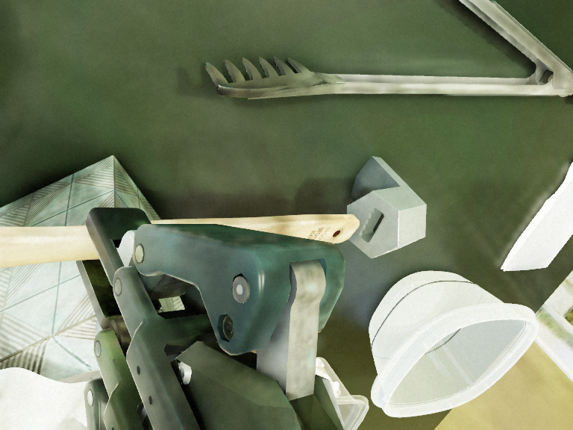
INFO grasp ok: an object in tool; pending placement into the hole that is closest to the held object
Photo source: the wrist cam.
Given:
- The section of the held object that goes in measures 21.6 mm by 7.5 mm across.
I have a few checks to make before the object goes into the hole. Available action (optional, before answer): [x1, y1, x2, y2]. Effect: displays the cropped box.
[250, 120, 420, 290]
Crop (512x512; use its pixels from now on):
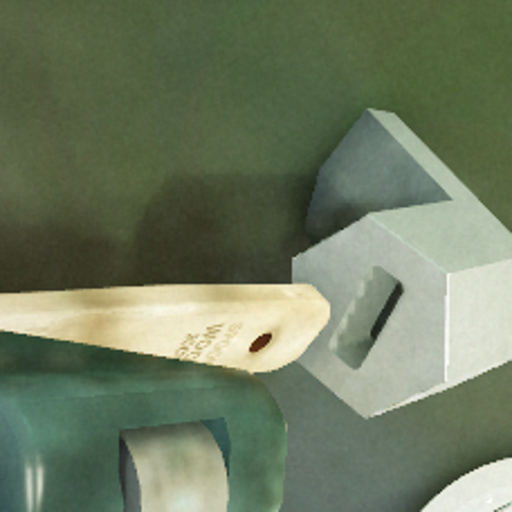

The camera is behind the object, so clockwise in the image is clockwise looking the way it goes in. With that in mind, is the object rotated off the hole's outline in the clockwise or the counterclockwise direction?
It's rotated off in the clockwise direction.

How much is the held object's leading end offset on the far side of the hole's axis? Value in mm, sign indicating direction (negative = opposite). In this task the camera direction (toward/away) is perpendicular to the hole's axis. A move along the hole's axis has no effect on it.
13.4

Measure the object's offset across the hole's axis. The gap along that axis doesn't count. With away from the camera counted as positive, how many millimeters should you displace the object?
-13.4 mm

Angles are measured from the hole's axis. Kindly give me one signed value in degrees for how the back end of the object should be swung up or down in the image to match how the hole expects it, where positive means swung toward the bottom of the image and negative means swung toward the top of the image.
+6°
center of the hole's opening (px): (365, 317)
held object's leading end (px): (308, 325)
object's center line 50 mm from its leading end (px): (161, 336)
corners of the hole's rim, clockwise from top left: (373, 261), (406, 286), (357, 373), (326, 347)
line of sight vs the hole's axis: 33°
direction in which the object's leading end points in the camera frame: [0.69, -0.02, 0.72]
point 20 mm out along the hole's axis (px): (313, 331)
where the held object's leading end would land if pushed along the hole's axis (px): (314, 324)
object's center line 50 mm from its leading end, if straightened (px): (163, 363)
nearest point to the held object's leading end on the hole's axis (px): (359, 319)
